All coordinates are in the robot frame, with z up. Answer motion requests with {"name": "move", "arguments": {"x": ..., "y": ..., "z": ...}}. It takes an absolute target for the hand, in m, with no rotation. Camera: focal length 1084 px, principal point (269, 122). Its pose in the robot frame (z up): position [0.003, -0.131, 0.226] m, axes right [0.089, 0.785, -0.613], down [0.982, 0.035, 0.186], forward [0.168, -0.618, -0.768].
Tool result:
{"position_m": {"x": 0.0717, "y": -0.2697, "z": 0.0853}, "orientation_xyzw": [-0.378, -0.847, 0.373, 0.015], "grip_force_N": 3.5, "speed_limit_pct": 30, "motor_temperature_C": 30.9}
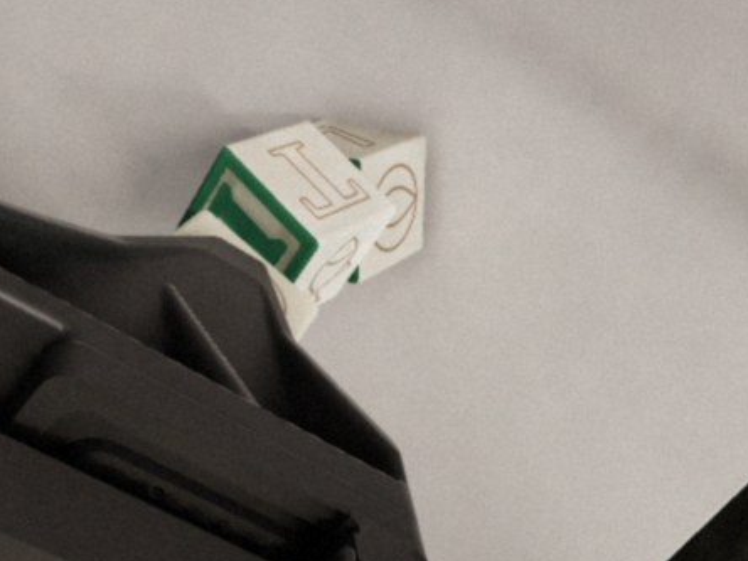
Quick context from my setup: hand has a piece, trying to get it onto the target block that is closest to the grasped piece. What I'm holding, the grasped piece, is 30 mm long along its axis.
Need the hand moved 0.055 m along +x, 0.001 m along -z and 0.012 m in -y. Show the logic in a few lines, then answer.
Now at {"x": 0.0717, "y": -0.2697, "z": 0.0853}
Move by {"x": 0.0550, "y": -0.0120, "z": -0.0010}
x: 0.0717 + 0.0550 = 0.1267
y: -0.2697 - 0.0120 = -0.2817
z: 0.0853 - 0.0010 = 0.0843
Final answer: {"name": "move", "arguments": {"x": 0.1267, "y": -0.2817, "z": 0.0843}}
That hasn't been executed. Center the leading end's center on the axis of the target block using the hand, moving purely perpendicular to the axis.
{"name": "move", "arguments": {"x": 0.0626, "y": -0.2744, "z": 0.0853}}
